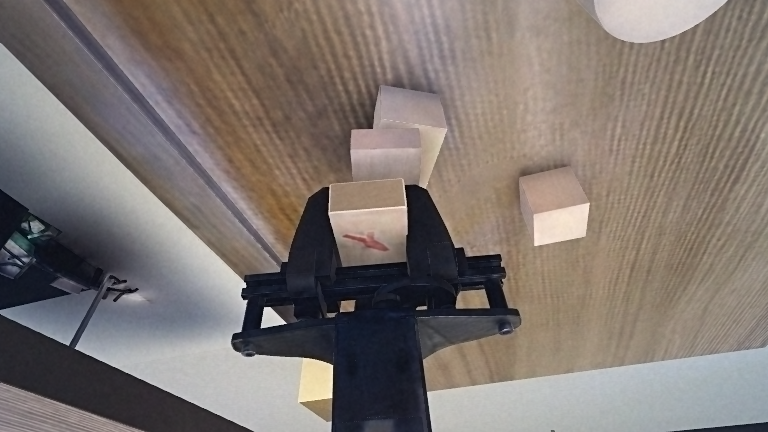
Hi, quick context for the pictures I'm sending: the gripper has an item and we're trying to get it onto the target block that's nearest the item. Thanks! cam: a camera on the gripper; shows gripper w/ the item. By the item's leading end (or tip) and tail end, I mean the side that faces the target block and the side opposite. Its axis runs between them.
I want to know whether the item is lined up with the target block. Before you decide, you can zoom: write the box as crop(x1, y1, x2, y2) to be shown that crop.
crop(300, 120, 490, 310)
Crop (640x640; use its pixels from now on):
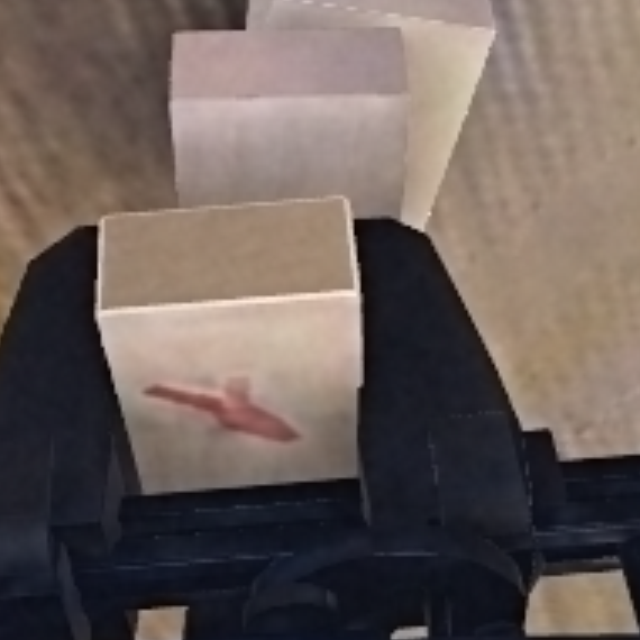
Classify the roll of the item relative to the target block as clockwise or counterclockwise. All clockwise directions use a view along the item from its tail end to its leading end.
counterclockwise
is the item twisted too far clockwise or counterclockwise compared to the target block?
counterclockwise
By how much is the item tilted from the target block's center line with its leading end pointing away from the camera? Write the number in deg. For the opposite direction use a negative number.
-4.4
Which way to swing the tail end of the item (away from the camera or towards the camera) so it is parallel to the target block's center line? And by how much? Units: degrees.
4.4° towards
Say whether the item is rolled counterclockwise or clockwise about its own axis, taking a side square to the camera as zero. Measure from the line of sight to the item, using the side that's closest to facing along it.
counterclockwise
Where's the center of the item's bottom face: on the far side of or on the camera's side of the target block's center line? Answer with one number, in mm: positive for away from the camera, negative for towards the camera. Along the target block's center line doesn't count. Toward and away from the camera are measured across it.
3
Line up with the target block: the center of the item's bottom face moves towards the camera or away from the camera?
towards
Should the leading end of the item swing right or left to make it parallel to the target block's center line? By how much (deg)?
1.9° right
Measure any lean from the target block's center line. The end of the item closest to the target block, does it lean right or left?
It leans left.
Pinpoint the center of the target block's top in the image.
[291, 275]
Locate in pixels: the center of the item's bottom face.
[245, 361]
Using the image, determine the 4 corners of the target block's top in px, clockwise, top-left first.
[165, 98], [414, 92], [390, 412], [196, 417]
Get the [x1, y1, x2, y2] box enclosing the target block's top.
[165, 92, 414, 417]
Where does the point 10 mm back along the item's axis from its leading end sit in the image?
[248, 424]
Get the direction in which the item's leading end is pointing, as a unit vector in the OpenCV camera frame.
[-0.06, -0.78, 0.62]
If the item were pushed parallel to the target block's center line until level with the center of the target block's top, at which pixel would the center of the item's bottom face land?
[245, 290]
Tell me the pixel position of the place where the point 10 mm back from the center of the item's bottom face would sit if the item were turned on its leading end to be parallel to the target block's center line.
[245, 421]
